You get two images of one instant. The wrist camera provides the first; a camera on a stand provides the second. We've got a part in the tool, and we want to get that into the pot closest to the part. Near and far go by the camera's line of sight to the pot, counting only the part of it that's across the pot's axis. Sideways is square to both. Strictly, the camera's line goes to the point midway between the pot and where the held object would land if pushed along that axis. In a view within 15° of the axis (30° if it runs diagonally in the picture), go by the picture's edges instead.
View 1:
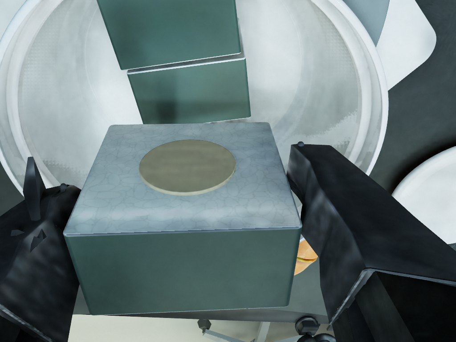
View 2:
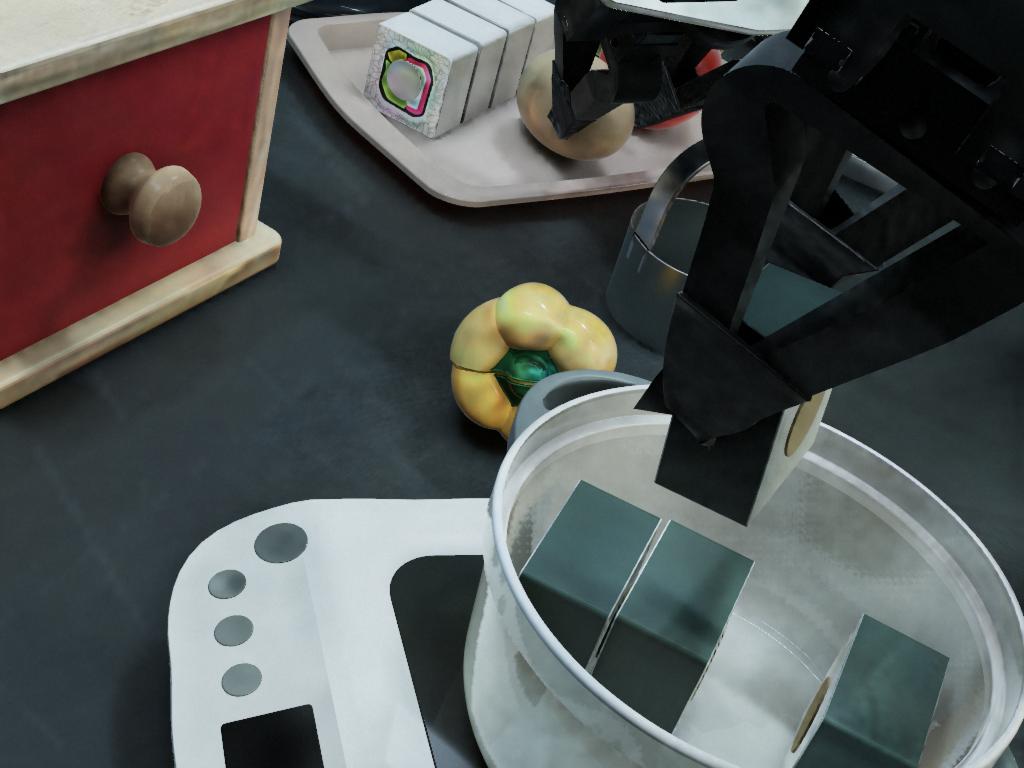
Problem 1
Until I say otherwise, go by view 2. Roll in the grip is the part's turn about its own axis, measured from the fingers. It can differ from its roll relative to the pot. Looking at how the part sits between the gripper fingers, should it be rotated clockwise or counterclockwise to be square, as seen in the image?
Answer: Counterclockwise

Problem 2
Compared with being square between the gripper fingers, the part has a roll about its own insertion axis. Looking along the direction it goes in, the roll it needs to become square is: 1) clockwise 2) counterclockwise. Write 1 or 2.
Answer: 2

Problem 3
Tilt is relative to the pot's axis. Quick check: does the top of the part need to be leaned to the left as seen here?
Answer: No.

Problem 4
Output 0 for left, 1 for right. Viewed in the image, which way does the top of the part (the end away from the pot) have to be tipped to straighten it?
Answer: 1

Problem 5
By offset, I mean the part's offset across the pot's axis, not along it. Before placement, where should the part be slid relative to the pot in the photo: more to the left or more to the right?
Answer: It should be slid more to the right.

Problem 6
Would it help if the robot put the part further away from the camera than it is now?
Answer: No

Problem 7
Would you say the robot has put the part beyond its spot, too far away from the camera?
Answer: Yes
